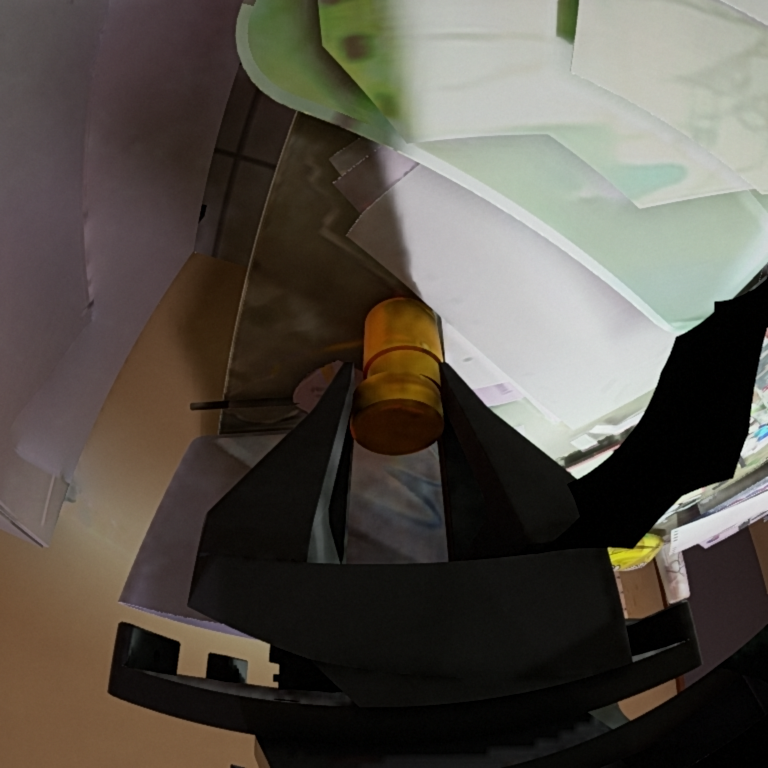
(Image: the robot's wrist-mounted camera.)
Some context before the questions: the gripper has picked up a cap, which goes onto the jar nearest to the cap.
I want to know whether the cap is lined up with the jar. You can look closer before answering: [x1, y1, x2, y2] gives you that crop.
[330, 340, 490, 500]
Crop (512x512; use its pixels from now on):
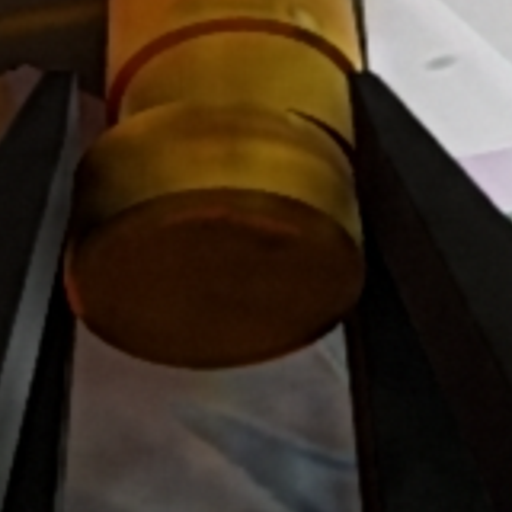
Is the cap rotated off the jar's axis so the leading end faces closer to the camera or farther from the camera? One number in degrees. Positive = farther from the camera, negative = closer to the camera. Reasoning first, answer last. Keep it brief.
Leading end at (211, 201)
10 mm back along its center line: (215, 280)
If it were straight, that would be at (214, 284)
The difference has a component of 3.9 px closer to the camera
At about 5.91 px/mm, that's 3.9 / 5.91 = 0.7 mm
Its back end leans asin(0.7 / 10) = 4° that way, so its leading end points farther from the camera
Answer: 4
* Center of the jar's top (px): (240, 187)
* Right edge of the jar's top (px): (364, 181)
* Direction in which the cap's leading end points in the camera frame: [-0.02, -0.71, 0.70]
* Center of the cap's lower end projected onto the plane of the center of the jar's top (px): (211, 191)
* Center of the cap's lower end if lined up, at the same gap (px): (241, 196)
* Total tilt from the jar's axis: 4°
